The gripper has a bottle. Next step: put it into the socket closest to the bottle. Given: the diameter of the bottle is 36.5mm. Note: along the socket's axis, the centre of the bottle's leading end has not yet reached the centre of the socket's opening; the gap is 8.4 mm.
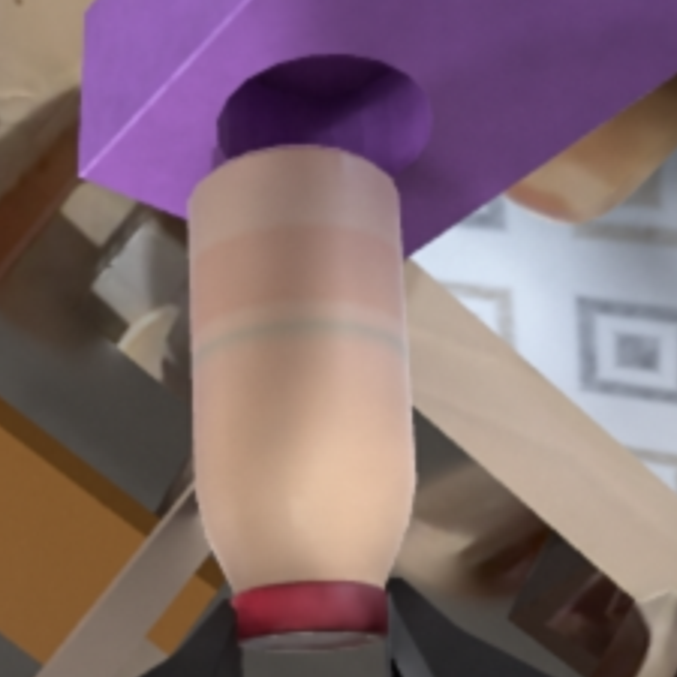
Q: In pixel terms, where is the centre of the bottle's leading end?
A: [291, 191]

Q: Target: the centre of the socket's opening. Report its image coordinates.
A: [324, 130]

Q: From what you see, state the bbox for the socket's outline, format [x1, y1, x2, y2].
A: [217, 54, 432, 195]

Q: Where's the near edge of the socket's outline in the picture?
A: [323, 53]

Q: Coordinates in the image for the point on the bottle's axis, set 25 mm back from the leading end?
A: [297, 325]

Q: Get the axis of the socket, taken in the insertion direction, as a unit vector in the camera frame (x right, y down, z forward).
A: [-0.01, -0.94, 0.35]

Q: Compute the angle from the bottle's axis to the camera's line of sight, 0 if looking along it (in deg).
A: 62.4

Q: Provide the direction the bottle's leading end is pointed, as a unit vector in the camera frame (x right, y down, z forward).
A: [-0.03, -0.98, 0.21]

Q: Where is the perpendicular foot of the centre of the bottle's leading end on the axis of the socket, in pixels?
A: [325, 170]

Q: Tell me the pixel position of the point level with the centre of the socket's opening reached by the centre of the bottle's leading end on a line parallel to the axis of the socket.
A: [290, 152]

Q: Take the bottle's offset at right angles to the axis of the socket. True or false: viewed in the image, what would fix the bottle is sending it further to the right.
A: True

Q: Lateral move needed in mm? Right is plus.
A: 6.0 mm

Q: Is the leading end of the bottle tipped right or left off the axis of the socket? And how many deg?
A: 0.6 deg left

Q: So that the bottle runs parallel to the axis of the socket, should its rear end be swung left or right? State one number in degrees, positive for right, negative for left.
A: -0.6

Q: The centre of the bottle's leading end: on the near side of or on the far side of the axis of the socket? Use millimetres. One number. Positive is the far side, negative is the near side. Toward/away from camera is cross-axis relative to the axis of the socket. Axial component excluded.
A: 5.4

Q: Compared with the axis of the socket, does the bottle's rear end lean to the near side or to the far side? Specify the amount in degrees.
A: 8.4 deg to the far side
